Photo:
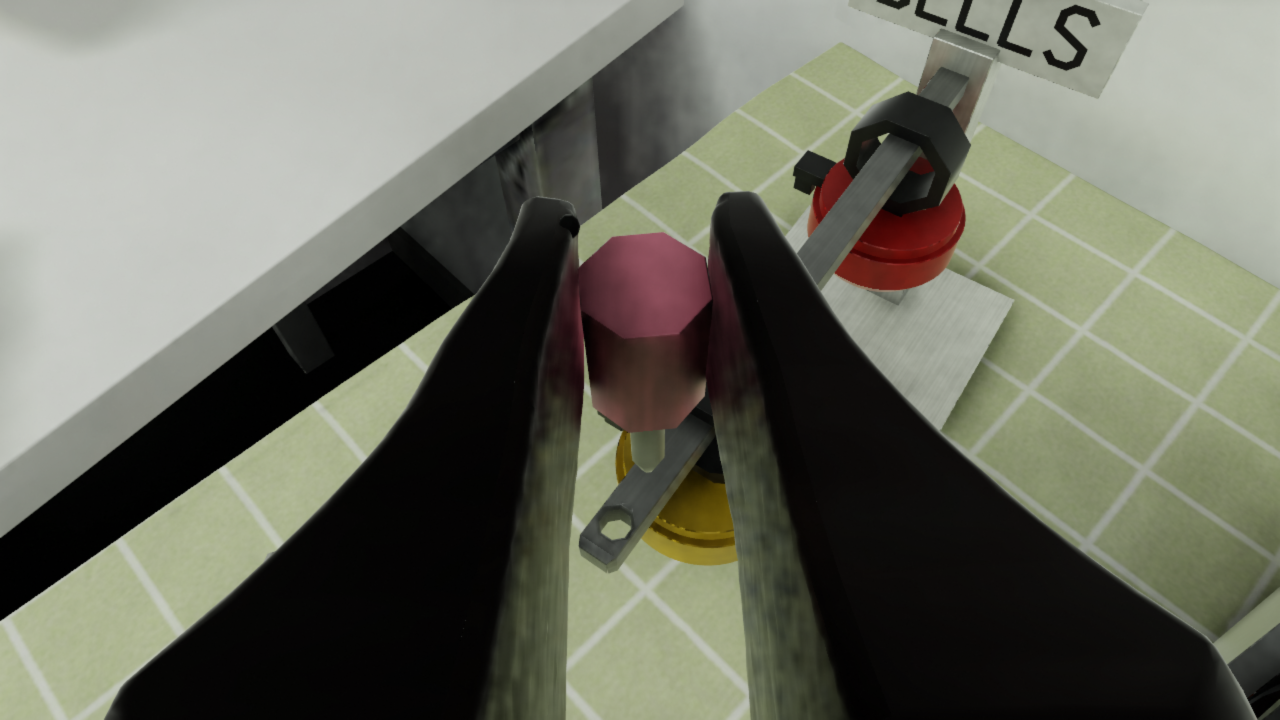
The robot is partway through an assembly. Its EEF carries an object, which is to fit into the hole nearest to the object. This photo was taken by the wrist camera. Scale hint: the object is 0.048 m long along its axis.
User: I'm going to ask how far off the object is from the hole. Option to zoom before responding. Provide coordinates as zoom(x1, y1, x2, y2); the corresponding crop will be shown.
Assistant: zoom(510, 370, 820, 680)
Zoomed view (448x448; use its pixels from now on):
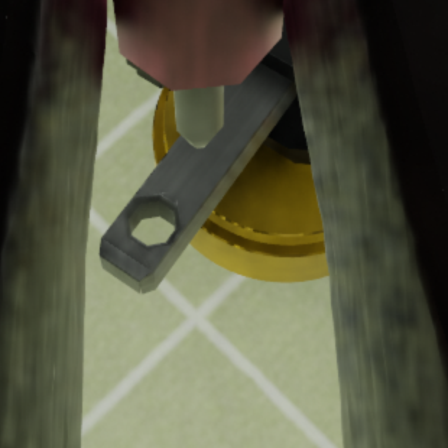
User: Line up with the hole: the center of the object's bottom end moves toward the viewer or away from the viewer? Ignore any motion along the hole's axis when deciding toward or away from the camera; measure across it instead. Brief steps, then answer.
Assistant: Bottom at [199, 140], hole at [152, 221]
Gap along the axis ≈ 37.7 mm
Pushed straight in, it lands at [201, 263]
Its miss has a component of 45.9 px toward the viewer
Scale that way ≈ 6.87 px/mm
Offset = 45.9 / 6.87 = 6.7 mm
Answer: away
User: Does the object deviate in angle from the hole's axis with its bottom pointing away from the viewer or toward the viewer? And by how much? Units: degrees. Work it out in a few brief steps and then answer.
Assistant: Bottom at [199, 140]
20 mm back along its center line: [197, 50]
If it were straight, that would be at [197, 48]
The difference has a component of 2.0 px toward the viewer
At about 8.83 px/mm, that's 2.0 / 8.83 = 0.2 mm
Its tail end leans asin(0.2 / 20) = 1° that way, so its bottom points away from the viewer
Answer: away, 1°
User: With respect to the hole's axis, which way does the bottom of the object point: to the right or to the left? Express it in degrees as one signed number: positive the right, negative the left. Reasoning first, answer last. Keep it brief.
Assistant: Bottom at [199, 140]
20 mm back along its center line: [197, 50]
If it were straight, that would be at [197, 48]
The difference has a component of 0.2 px to the left
At about 10.23 px/mm, that's 0.2 / 10.23 = 0.0 mm
Its tail end leans asin(0.0 / 20) = 0° that way
Answer: 0
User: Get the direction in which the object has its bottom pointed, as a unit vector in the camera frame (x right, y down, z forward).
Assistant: [0.02, 0.54, 0.84]
